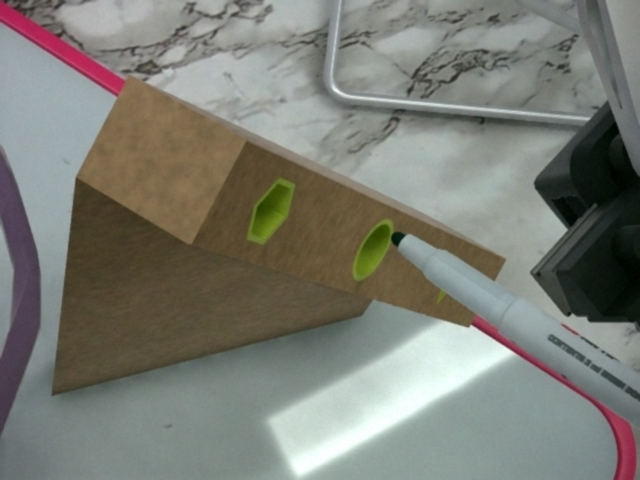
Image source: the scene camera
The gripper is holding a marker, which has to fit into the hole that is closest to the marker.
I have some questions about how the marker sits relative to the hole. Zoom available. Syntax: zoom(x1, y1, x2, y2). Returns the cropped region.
zoom(320, 120, 540, 340)
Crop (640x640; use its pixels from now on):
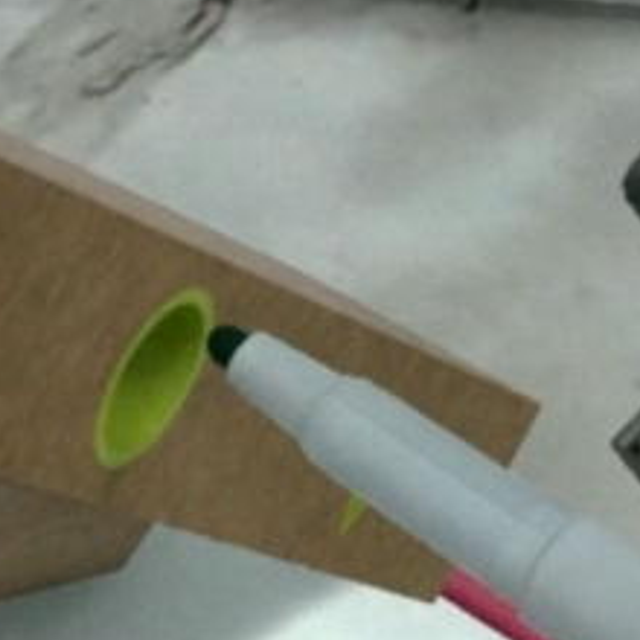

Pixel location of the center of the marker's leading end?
(210, 334)

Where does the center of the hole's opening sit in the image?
(154, 378)

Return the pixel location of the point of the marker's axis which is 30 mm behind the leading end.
(506, 533)

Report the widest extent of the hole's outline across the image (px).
167 px

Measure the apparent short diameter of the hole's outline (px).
62 px

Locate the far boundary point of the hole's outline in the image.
(181, 392)

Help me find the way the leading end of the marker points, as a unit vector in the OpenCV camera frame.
[-0.74, -0.51, 0.44]

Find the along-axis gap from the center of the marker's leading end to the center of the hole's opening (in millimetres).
5 mm

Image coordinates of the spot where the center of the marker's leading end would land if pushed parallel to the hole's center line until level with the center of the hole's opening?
(164, 308)

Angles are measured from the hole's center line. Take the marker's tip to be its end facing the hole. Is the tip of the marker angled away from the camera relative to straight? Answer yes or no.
yes

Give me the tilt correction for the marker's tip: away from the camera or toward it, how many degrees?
Toward the camera, 3°

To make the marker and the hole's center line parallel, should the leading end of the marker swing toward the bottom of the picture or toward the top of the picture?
down

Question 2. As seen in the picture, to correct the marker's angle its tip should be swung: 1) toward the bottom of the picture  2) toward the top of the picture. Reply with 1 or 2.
1

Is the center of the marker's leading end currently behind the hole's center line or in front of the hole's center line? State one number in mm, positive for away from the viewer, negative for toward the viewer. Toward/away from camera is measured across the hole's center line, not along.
-6

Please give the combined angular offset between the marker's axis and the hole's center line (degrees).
5°
